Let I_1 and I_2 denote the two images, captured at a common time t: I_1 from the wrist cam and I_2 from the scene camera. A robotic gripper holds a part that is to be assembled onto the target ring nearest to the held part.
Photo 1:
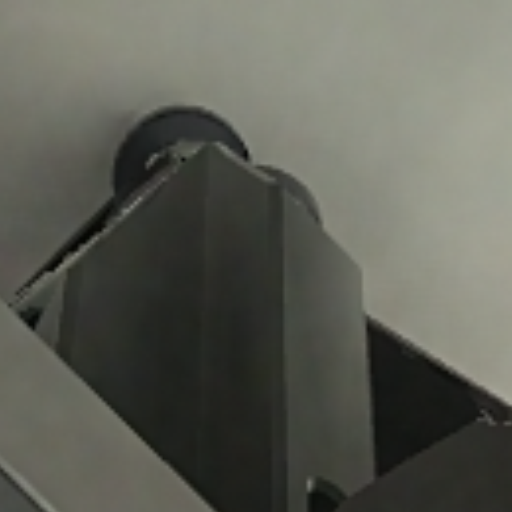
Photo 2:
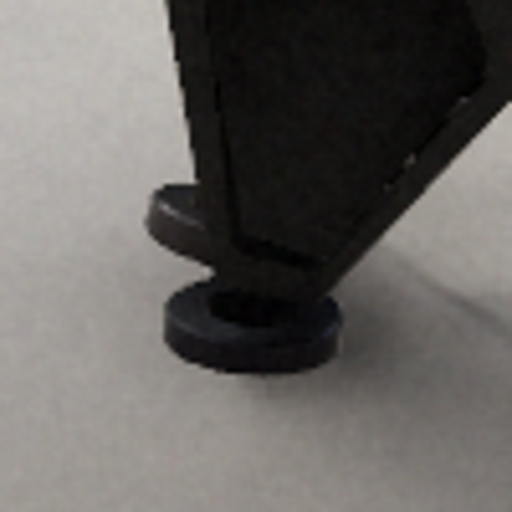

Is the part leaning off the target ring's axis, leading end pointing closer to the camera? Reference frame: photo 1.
Yes
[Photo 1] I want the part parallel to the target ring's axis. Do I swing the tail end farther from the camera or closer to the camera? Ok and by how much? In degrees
Closer, 12°
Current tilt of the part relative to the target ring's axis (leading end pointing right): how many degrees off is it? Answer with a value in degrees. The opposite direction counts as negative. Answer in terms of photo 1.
7
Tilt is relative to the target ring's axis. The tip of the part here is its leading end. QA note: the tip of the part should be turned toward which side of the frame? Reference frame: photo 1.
Left
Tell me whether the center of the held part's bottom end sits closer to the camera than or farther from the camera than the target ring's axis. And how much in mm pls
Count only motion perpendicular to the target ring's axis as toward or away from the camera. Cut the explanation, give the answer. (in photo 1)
Farther, 3.7 mm
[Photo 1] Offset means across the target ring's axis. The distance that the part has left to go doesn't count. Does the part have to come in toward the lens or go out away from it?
in
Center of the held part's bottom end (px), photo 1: (252, 226)
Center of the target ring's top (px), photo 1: (183, 180)
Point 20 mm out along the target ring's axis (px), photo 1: (198, 269)
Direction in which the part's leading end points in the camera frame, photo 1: [0.07, -0.30, 0.95]
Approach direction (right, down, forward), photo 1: [-0.01, -0.09, 1.00]
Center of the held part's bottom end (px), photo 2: (228, 249)
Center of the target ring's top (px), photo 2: (255, 307)
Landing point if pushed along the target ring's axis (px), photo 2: (226, 269)
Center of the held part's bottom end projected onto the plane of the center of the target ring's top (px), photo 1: (250, 221)
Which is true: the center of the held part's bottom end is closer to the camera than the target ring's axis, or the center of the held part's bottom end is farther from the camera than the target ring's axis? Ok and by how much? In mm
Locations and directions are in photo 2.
Farther, 5.1 mm
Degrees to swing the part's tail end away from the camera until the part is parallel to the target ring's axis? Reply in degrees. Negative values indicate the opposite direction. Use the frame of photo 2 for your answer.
-7
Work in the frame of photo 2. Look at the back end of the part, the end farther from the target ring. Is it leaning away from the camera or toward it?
Away
